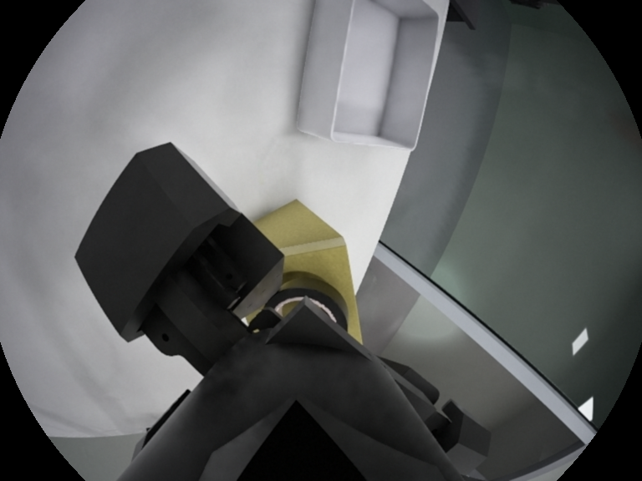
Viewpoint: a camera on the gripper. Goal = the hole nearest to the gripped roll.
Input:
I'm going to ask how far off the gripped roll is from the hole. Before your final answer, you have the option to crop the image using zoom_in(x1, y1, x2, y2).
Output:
zoom_in(220, 220, 410, 410)
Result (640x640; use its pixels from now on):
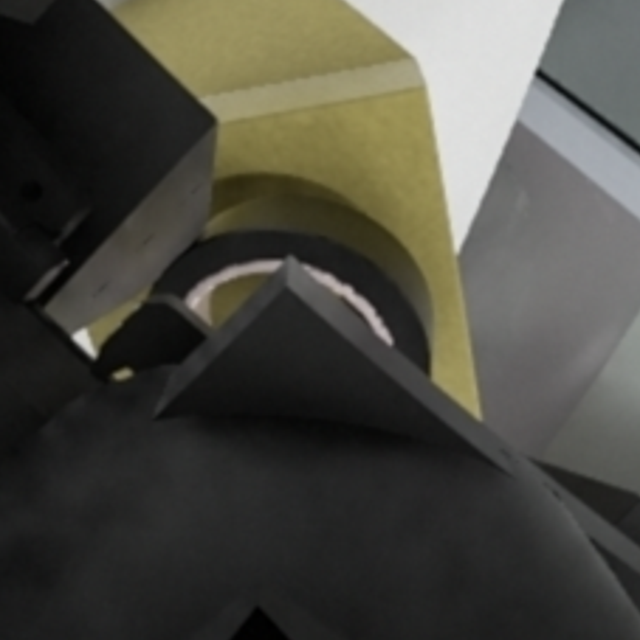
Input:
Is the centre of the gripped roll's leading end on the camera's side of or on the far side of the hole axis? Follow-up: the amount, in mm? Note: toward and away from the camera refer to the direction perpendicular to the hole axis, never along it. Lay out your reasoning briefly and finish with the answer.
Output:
Leading end at [300, 319], hole at [268, 299]
Gap along the axis ≈ 3.8 mm
Pushed straight in, it lands at [301, 310]
Its miss has a component of 4.6 px away from the camera
Scale that way ≈ 4.2 px/mm
Offset = 4.6 / 4.2 = 1.1 mm
Final answer: 1.1 mm to the far side
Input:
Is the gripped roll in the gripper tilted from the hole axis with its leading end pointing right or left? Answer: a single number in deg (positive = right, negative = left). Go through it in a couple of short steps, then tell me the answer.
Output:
Leading end at [300, 319]
10 mm back along its center line: [290, 342]
If it were straight, that would be at [296, 344]
The difference has a component of 6.0 px left
At about 5.27 px/mm, that's 6.0 / 5.27 = 1.1 mm
Its rear end leans asin(1.1 / 10) = 6° that way, so its leading end points right
Final answer: 6
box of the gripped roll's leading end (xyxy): [173, 193, 434, 428]
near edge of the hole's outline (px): [292, 175]
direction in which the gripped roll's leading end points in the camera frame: [0.13, -0.14, 0.98]
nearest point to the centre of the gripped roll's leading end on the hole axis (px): [266, 307]
